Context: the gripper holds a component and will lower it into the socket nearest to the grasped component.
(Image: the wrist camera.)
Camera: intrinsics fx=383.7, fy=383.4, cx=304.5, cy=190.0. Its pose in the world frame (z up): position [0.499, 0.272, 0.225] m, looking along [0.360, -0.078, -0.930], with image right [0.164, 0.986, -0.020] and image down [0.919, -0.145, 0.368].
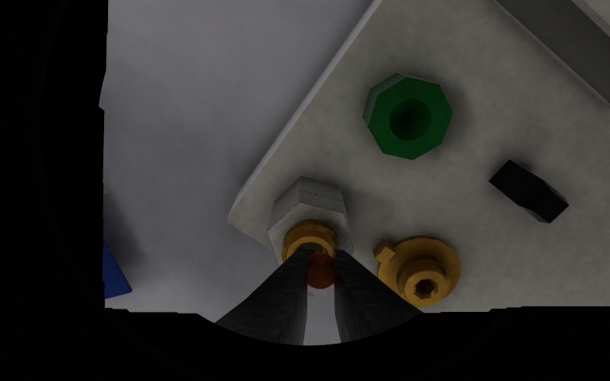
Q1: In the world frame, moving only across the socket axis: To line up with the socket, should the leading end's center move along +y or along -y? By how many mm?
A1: 4 mm -y
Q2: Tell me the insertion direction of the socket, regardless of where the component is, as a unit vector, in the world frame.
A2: [0.00, 0.00, -1.00]
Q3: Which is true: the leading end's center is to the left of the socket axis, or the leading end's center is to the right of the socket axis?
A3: Right
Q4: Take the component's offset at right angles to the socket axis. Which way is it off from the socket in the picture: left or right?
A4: Right
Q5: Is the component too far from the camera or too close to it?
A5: Too close to the camera, by 6 mm.
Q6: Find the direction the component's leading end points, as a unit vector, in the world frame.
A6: [0.02, -0.01, -1.00]
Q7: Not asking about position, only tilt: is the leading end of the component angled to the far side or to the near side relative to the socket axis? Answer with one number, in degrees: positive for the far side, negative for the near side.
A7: 1
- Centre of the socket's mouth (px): [310, 258]
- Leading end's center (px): [319, 265]
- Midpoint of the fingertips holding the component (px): [320, 267]
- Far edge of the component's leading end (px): [320, 280]
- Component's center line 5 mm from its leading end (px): [320, 273]
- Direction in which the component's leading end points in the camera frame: [0.01, -0.35, 0.94]
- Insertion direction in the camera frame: [0.02, -0.37, 0.93]
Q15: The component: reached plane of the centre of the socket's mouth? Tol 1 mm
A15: No
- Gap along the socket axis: 14 mm
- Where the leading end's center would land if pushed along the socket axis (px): [319, 245]
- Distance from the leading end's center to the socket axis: 7 mm
